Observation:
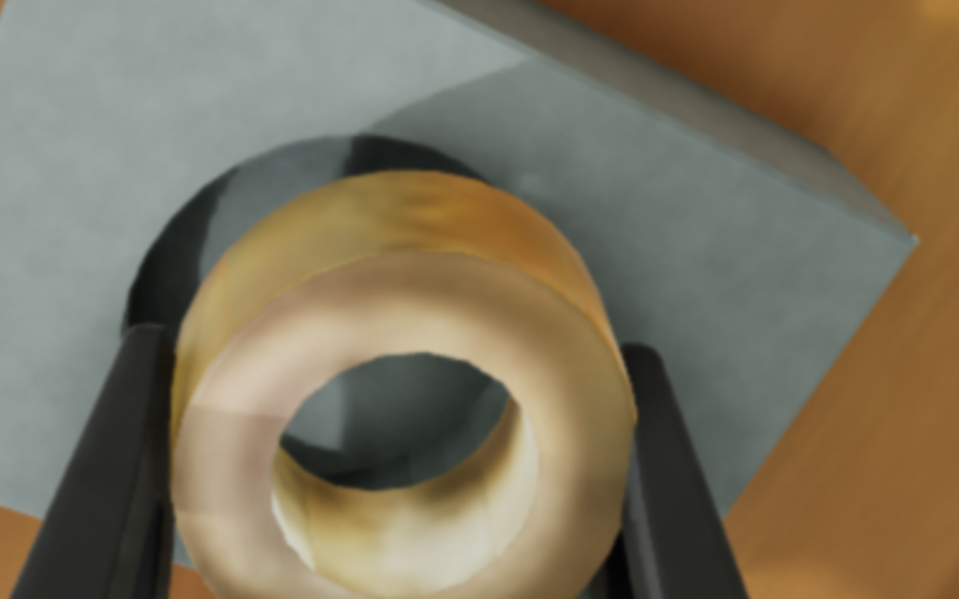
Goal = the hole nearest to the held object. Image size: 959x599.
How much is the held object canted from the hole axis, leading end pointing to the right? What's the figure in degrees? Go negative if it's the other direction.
+4
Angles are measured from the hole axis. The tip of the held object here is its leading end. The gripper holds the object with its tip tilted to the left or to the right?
The tip is tilted to the right.
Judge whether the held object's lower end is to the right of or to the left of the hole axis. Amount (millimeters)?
right, 5.1 mm
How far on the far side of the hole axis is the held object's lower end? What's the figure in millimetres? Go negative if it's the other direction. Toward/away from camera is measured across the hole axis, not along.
-2.3
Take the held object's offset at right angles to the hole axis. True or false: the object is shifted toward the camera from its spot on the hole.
True
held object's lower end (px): (387, 383)
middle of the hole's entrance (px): (333, 344)
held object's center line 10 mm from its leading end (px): (387, 436)
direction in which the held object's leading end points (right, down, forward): [-0.04, -0.49, 0.87]
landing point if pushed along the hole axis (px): (377, 320)
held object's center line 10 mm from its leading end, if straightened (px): (394, 436)
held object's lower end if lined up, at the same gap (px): (339, 409)
